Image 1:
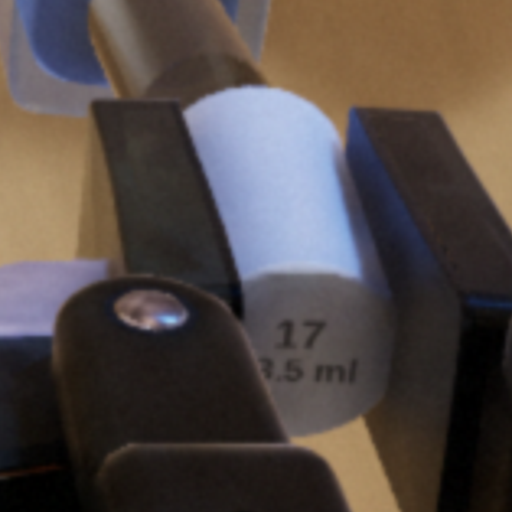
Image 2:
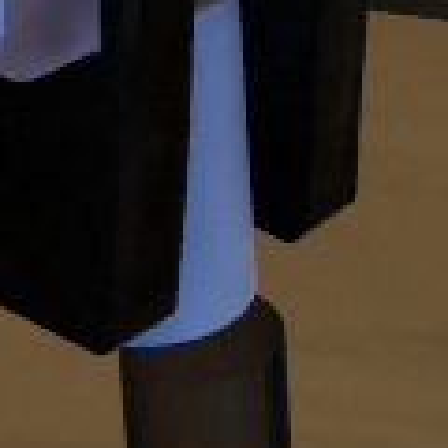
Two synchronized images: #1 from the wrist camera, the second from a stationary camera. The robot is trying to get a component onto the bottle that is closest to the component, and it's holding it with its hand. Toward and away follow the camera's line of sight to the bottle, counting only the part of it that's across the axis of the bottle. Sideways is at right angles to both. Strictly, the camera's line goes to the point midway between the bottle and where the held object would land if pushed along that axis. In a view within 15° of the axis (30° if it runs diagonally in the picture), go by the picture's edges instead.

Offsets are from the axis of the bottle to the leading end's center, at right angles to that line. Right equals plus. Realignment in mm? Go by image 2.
4 mm
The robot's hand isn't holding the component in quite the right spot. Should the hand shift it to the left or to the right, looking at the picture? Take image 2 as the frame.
It should shift it to the right.
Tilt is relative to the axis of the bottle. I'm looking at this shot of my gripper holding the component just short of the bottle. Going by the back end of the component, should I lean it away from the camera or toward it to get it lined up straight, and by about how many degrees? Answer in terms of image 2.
Toward the camera, 7°
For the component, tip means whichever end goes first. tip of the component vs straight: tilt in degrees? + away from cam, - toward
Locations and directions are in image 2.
-7°
